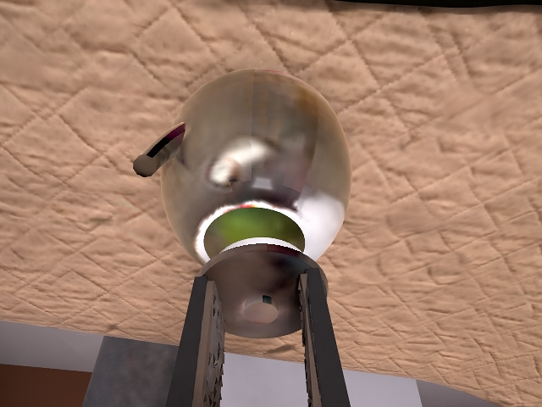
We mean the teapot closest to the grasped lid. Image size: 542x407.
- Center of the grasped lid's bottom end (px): [261, 274]
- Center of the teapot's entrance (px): [254, 244]
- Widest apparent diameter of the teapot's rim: 102 px
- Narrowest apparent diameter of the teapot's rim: 70 px
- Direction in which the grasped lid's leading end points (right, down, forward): [-0.02, -0.61, 0.79]
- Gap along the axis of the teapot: 17.4 mm
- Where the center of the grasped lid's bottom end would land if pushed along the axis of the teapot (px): [262, 238]
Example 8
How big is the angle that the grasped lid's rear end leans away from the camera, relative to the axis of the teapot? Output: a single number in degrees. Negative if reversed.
-4
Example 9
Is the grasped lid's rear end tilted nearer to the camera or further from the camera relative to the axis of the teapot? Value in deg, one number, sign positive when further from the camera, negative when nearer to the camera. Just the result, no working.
-4
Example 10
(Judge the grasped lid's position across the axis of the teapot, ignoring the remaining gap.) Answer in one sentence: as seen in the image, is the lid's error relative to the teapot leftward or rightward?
Its error is rightward.
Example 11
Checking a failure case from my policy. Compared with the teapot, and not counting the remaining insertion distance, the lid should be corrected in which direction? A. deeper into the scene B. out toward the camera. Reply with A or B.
A
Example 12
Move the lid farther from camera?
Yes
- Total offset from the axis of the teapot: 4.4 mm
